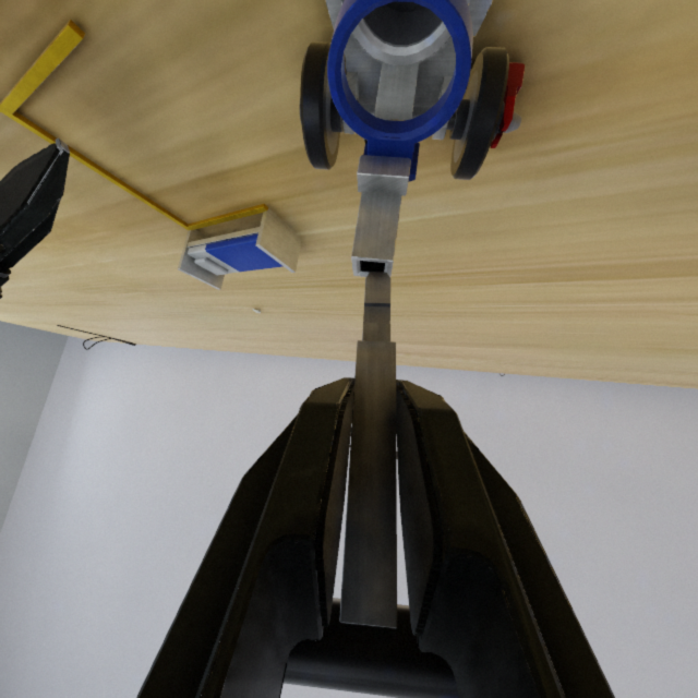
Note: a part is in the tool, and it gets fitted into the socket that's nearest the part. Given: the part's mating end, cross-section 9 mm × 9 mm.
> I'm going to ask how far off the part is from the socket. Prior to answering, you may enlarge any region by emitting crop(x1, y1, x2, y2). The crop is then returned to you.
crop(320, 230, 450, 360)
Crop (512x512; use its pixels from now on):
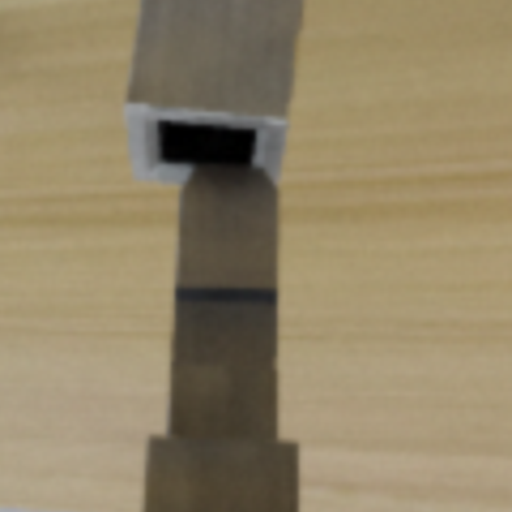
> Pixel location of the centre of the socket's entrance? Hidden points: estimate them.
(204, 153)
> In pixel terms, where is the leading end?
(228, 186)
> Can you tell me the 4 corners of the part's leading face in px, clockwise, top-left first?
(191, 158), (269, 160), (263, 211), (190, 210)
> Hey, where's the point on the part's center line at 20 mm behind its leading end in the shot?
(223, 365)
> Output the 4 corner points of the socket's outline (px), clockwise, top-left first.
(150, 121), (260, 133), (254, 183), (154, 172)
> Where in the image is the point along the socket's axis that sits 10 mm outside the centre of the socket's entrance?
(190, 251)
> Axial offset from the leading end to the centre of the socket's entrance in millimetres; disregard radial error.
2.9 mm
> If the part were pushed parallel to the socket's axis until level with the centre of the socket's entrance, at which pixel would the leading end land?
(232, 157)
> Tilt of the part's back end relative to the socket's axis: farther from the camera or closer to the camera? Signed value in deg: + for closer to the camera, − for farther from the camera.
15
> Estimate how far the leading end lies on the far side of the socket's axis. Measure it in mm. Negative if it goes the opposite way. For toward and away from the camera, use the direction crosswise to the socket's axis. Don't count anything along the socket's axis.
0.1
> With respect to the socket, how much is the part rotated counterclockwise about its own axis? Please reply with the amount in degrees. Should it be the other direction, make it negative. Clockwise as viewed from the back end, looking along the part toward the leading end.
0
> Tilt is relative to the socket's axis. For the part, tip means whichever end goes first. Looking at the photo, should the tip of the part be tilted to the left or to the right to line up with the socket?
To the right.
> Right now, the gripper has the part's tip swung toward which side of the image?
Left
